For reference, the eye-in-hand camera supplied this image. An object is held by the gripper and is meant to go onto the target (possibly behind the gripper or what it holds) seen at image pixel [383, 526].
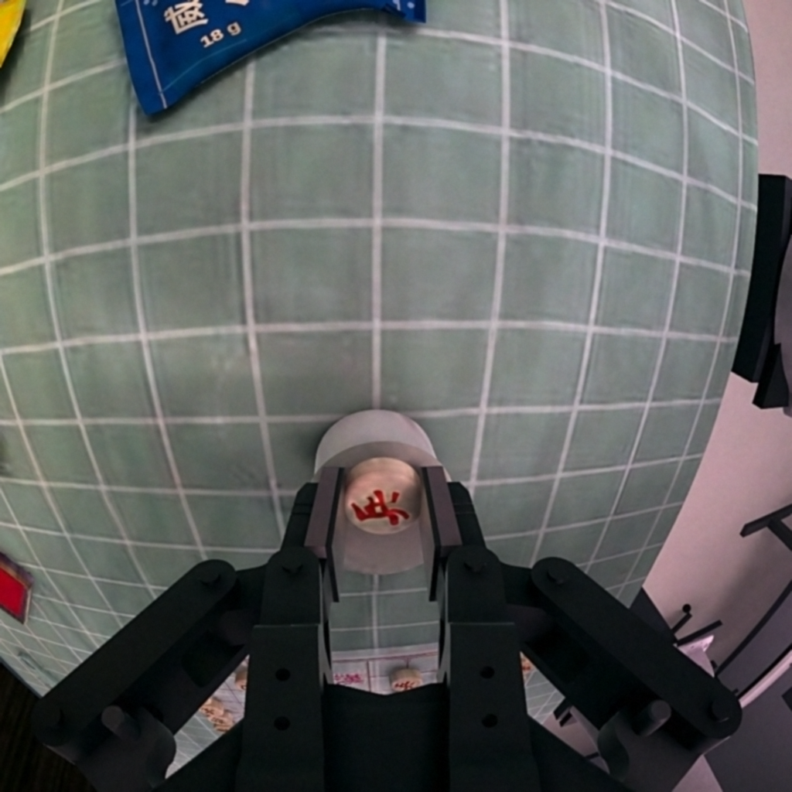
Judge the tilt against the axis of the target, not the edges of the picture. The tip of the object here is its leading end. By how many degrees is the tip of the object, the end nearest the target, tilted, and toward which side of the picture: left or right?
4.8° to the right
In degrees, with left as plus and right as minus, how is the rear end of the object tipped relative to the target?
+4.8°
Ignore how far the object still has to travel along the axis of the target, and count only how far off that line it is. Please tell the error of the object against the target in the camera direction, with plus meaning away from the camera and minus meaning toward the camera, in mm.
-18.9 mm
